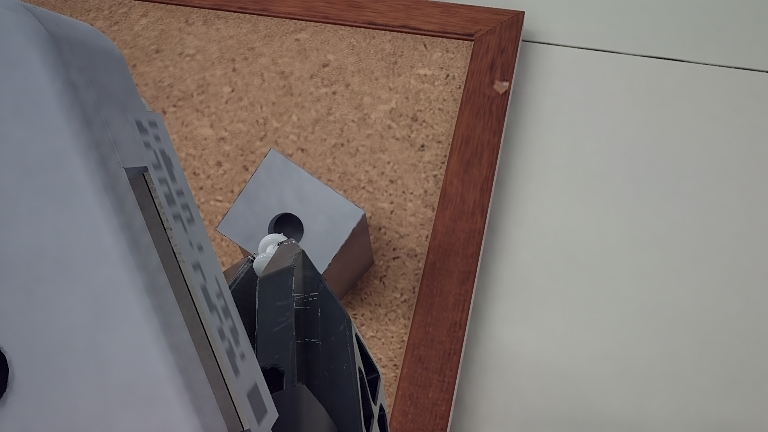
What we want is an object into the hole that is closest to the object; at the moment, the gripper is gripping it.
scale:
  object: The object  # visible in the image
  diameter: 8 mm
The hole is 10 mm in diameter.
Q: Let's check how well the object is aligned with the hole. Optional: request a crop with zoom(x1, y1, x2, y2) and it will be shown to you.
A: zoom(240, 180, 340, 280)
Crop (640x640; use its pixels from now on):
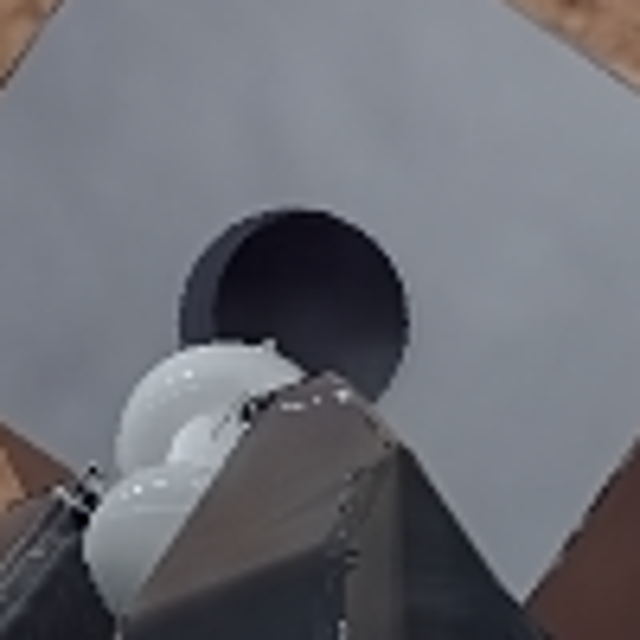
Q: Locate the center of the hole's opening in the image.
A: (293, 322)
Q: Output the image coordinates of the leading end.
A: (271, 339)
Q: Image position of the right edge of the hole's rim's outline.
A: (409, 322)
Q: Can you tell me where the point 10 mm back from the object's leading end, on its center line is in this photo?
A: (235, 430)
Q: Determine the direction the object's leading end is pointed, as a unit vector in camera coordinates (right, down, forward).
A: [0.01, -0.31, 0.95]
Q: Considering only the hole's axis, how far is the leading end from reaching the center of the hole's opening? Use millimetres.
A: Can't tell exactly from nearly end-on: probably 23 to 47 mm. A side view would settle it.
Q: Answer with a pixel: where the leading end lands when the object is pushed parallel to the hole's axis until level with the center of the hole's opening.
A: (331, 322)
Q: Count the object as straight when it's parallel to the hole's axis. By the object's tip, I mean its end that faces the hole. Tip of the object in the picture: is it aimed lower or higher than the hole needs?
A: higher
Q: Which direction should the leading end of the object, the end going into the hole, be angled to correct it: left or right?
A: left
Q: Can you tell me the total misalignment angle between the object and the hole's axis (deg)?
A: 18°
